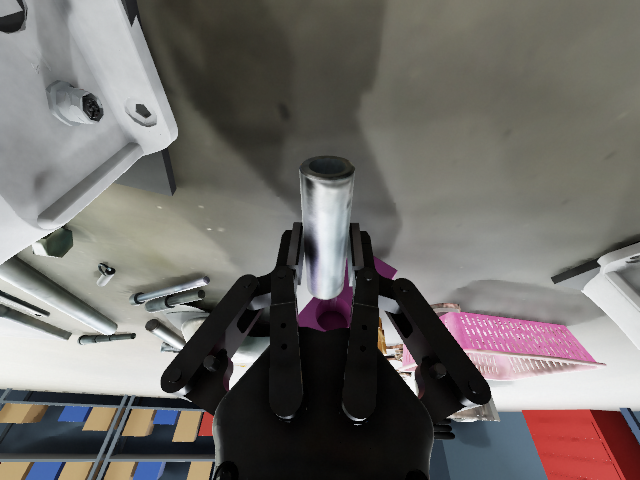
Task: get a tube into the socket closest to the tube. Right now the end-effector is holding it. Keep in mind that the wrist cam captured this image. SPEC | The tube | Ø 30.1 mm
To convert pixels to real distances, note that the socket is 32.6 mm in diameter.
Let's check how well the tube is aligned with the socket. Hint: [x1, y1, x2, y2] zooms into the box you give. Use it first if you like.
[190, 140, 450, 400]
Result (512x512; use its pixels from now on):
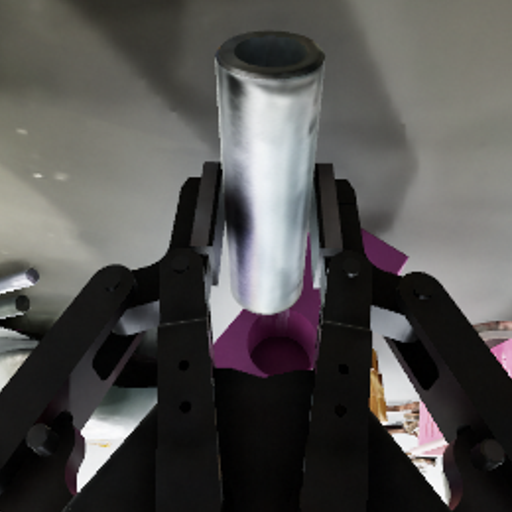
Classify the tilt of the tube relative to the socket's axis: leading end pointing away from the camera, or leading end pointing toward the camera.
toward
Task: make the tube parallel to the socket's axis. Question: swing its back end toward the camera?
yes
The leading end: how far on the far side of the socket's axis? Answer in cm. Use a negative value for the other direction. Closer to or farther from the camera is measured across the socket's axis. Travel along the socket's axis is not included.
1.12
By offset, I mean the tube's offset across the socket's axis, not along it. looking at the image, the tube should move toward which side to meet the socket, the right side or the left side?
the right side
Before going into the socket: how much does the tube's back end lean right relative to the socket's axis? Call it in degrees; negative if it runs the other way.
-1.3
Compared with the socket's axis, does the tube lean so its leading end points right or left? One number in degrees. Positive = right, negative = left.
1.3
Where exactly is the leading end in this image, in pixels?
[265, 285]
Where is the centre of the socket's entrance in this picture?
[282, 342]
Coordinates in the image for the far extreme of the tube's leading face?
[268, 257]
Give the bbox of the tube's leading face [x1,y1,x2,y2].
[229, 257, 302, 315]
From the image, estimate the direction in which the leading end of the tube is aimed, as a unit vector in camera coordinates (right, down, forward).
[0.00, 0.75, 0.66]
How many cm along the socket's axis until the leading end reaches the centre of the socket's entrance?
Can't tell exactly from this far: about 2.60 to 5.00 cm. A closer look would settle it.
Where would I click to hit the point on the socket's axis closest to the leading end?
[286, 312]
